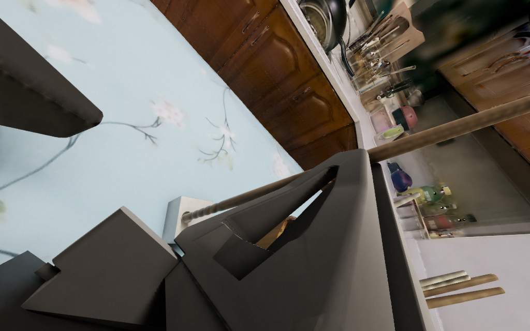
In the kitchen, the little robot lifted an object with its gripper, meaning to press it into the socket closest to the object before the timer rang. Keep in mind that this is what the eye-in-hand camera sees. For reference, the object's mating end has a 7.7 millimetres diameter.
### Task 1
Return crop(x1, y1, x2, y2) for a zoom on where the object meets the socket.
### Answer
crop(120, 180, 220, 280)
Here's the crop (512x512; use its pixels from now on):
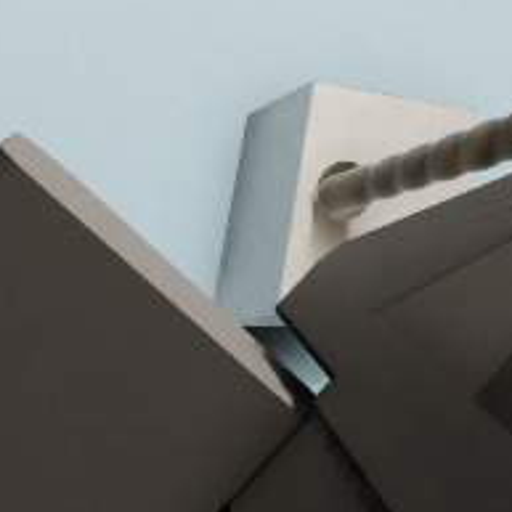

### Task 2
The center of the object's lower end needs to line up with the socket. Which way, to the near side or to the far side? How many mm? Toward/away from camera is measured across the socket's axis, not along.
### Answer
3.6 mm to the far side

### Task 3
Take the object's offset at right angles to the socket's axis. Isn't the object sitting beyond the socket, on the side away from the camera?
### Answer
No
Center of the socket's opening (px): (345, 190)
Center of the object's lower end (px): (334, 195)
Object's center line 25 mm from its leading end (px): (393, 176)
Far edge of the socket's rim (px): (372, 181)
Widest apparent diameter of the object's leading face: 40 px
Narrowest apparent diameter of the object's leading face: 37 px
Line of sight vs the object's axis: 24.9°
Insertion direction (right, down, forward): [-0.72, 0.33, 0.61]
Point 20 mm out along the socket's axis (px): (392, 174)
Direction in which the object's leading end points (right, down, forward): [-0.71, 0.33, 0.62]
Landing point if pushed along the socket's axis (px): (328, 197)
